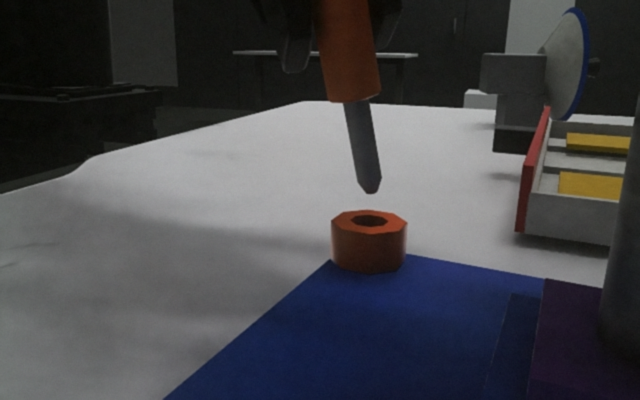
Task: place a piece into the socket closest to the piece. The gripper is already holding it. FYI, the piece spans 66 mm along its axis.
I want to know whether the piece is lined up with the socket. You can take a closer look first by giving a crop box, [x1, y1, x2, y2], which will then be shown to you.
[290, 90, 480, 280]
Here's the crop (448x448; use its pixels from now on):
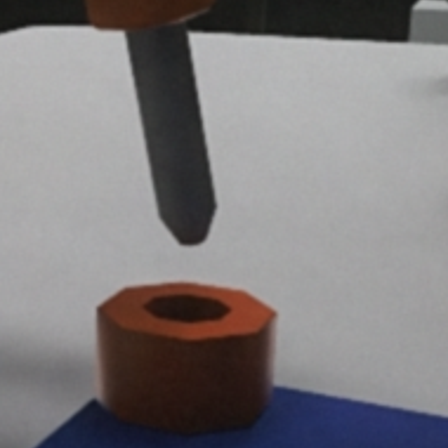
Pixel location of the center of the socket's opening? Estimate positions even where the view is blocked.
x=186, y=308
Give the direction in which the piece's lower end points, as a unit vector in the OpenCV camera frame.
[0.20, 0.92, 0.35]
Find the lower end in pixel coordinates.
x=193, y=241
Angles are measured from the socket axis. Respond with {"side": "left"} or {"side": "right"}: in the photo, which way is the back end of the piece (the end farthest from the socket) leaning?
{"side": "left"}
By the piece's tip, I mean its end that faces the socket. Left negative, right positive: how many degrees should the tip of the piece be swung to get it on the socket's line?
-12°
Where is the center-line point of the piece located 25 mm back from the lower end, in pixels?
x=157, y=38
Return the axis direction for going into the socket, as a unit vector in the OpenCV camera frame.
[-0.02, 0.96, 0.28]
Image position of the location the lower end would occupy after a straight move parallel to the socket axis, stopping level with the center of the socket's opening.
x=190, y=300
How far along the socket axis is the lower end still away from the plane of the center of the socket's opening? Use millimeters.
7.5 mm
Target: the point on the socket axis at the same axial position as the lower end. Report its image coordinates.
x=189, y=248
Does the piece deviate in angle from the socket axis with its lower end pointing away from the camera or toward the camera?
Away
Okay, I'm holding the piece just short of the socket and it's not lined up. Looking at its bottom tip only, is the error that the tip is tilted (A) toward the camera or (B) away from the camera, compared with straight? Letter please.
B
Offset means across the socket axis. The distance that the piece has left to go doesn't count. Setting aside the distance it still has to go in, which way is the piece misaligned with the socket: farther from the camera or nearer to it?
Farther
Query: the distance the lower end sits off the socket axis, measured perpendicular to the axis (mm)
2.9 mm
